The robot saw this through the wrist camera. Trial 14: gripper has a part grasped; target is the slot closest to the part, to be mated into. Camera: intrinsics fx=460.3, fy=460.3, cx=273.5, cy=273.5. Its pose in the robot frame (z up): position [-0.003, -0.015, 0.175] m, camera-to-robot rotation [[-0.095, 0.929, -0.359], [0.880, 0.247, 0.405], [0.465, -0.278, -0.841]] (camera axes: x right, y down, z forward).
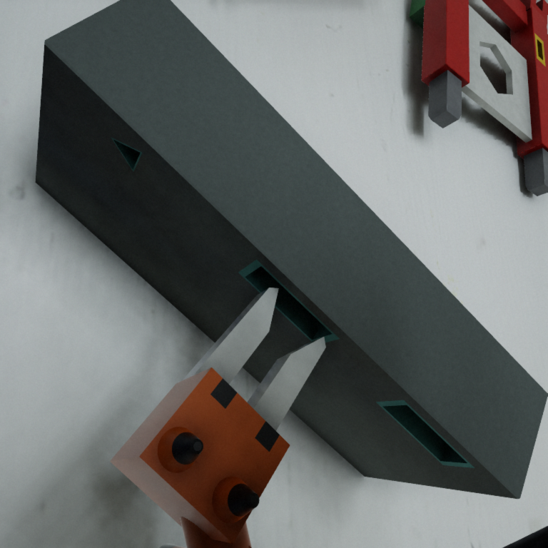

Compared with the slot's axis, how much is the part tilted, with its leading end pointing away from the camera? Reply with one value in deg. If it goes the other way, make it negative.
8

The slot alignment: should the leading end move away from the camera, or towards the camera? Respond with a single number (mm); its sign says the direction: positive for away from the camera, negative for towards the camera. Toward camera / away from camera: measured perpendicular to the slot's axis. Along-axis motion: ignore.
-0.3

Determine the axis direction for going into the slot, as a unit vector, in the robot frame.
[-0.86, 0.50, 0.00]

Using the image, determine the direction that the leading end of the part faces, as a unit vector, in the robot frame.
[-0.83, 0.55, -0.13]
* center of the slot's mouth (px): [287, 304]
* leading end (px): [294, 316]
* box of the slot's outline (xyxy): [244, 266, 332, 340]
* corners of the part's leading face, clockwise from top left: [262, 291], [274, 283], [328, 340], [313, 346]
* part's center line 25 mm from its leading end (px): [241, 389]
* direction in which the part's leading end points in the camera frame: [0.50, -0.59, 0.63]
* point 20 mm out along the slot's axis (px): [244, 365]
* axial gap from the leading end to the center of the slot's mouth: 1.3 mm
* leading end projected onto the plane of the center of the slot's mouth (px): [297, 312]
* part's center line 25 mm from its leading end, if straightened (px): [239, 395]
